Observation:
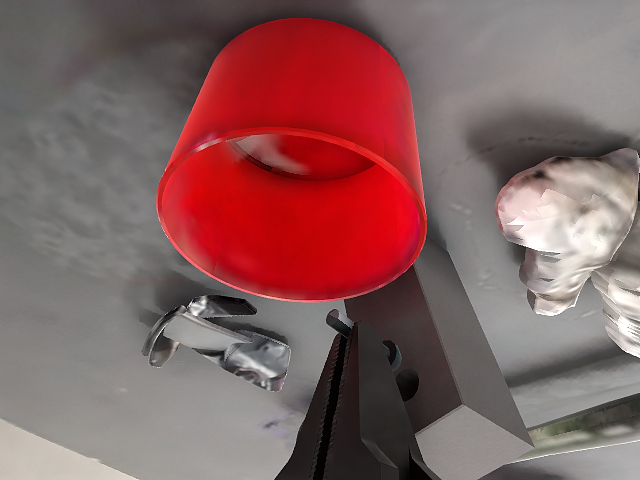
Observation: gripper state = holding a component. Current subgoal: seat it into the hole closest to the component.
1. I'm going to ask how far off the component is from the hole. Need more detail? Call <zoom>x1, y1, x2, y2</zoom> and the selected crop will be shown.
<zoom>270, 240, 480, 450</zoom>
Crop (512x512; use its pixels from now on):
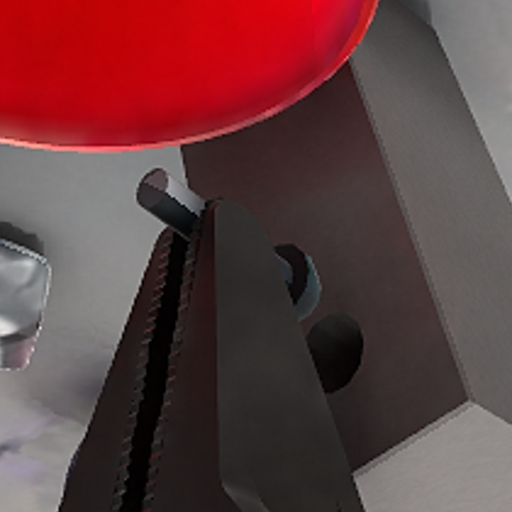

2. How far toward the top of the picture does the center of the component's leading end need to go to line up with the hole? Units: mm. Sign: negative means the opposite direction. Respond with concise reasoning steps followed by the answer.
Leading end at [302, 298], hole at [331, 352]
Gap along the axis ≈ 6.8 mm
Pushed straight in, it lands at [347, 325]
Its miss has a component of 32.0 px toward the top of the picture
Scale that way ≈ 10.36 px/mm
Offset = 32.0 / 10.36 = 3.1 mm
Answer: -3.1

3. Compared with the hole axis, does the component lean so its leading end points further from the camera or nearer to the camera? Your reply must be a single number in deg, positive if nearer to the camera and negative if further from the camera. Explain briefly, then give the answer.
If it were straight, the component would be seen about 48° from end-on
It's seen about 48° from end-on
Its rear end leans 48 - 48 = 0°
Answer: 0

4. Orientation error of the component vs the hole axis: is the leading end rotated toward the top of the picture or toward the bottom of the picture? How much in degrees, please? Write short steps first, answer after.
Leading end at [302, 298]
20 mm back along its center line: [163, 195]
If it were straight, that would be at [154, 208]
The difference has a component of 15.8 px toward the top of the picture
At about 11.44 px/mm, that's 15.8 / 11.44 = 1.4 mm
Its rear end leans asin(1.4 / 20) = 4° that way, so its leading end points toward the bottom of the picture
Answer: Down, 4°
